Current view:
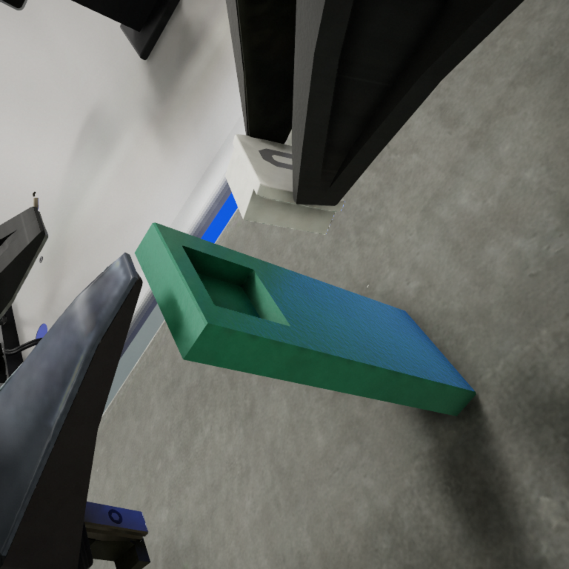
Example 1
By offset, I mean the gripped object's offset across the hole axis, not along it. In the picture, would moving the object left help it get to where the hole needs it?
No
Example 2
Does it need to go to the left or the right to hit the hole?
right
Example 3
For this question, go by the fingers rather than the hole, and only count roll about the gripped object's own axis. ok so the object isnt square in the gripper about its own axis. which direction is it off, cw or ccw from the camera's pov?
cw
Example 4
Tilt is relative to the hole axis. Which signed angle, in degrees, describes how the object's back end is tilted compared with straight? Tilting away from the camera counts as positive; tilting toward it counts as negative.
-9°
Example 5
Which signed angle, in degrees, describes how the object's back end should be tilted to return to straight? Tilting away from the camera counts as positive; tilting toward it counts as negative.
+9°
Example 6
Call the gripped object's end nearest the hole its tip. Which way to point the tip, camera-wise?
Toward the camera.
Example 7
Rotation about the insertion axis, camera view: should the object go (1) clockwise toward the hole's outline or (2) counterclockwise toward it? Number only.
2
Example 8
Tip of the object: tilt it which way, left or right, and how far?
12° to the left
